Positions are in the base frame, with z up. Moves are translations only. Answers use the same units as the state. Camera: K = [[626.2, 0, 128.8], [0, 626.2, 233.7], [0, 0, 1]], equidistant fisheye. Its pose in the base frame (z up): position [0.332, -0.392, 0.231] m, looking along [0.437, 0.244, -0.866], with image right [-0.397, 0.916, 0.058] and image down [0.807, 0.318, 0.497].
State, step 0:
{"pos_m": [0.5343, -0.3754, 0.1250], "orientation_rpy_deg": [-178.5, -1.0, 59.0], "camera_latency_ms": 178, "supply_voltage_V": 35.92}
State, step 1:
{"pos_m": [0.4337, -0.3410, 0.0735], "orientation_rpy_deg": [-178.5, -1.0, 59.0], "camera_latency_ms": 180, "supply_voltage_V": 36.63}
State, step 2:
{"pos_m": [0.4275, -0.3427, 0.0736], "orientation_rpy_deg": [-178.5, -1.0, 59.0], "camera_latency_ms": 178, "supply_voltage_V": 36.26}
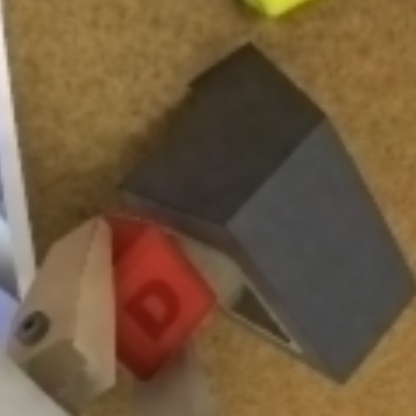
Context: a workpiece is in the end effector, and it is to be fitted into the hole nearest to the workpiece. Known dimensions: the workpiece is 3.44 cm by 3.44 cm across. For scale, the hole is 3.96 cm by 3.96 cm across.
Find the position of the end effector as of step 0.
[0.5343, -0.3754, 0.1250]
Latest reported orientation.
[-178.5, -1.0, 59.0]
